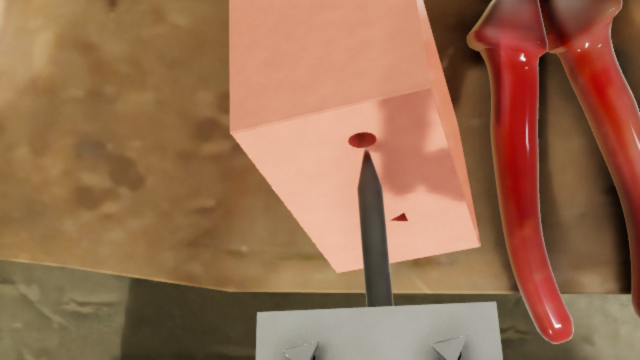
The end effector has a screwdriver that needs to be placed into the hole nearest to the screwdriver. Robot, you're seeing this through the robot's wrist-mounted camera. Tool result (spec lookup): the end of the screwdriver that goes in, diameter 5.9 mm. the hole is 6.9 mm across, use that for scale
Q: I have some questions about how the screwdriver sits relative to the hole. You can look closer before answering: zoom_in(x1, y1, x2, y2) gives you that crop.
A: zoom_in(300, 110, 450, 260)
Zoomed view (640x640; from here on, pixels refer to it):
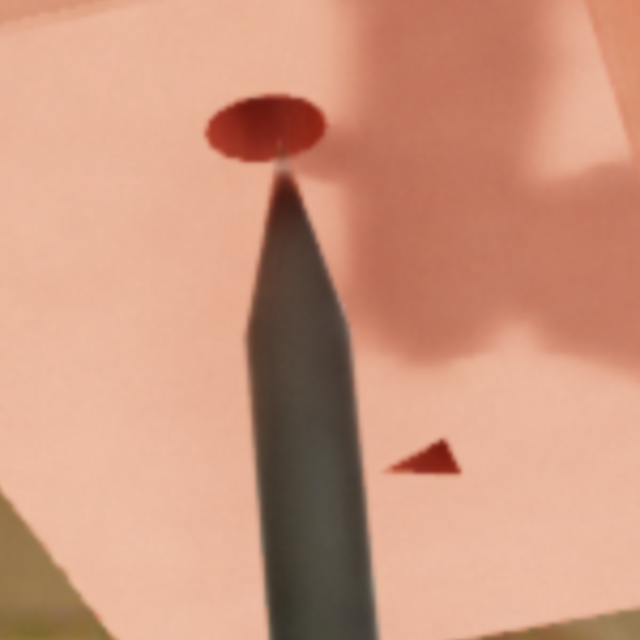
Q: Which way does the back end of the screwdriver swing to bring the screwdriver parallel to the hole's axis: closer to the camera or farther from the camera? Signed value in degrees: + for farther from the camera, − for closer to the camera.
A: -10
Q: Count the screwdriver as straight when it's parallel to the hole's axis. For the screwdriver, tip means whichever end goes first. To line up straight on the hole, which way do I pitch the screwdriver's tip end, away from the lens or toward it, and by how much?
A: Away from the lens, 10°
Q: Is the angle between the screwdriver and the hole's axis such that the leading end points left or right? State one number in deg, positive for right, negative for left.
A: +1
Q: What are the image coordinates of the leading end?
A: (279, 136)
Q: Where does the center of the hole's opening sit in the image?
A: (266, 128)
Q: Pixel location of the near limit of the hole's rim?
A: (262, 94)
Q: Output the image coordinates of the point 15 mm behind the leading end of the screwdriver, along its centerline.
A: (302, 386)
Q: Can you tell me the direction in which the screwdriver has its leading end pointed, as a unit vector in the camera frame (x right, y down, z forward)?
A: [-0.07, -0.93, 0.35]
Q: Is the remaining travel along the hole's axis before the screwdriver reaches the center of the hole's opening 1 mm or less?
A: Yes
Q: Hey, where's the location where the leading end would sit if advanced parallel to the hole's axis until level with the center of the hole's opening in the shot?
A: (278, 130)
